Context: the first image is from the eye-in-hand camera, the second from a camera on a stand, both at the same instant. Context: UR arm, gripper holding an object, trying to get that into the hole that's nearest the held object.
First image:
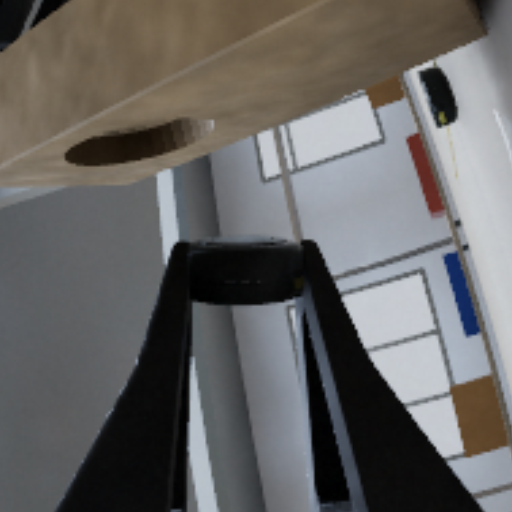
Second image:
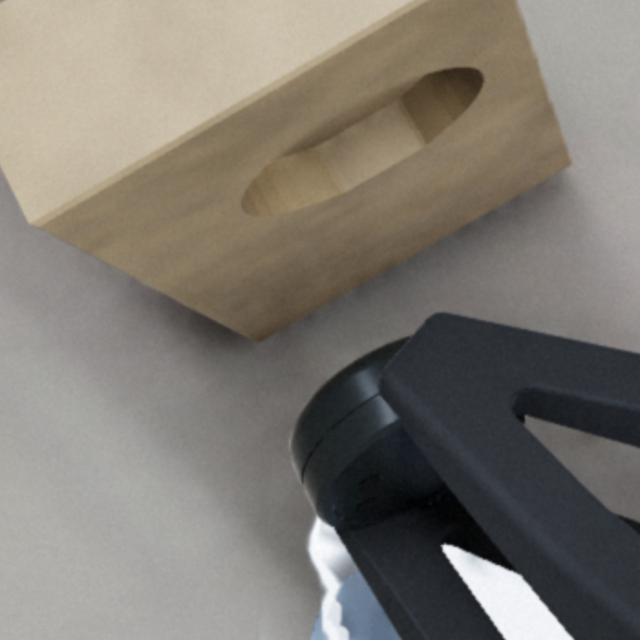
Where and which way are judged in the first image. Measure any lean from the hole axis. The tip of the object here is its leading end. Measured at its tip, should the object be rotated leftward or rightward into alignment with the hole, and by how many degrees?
Leftward, 13.8°
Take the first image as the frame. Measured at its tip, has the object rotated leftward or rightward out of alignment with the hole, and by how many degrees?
Rightward, 13.8°
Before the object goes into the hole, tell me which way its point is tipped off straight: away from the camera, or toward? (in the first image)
Toward
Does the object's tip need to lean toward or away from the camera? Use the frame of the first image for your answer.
It needs to lean away from the camera.
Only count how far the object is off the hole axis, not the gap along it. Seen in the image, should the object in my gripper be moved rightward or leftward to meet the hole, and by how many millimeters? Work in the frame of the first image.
Leftward, 17.1 mm
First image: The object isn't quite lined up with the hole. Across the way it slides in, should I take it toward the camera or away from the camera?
toward
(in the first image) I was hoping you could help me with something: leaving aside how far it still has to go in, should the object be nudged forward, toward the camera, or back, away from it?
forward
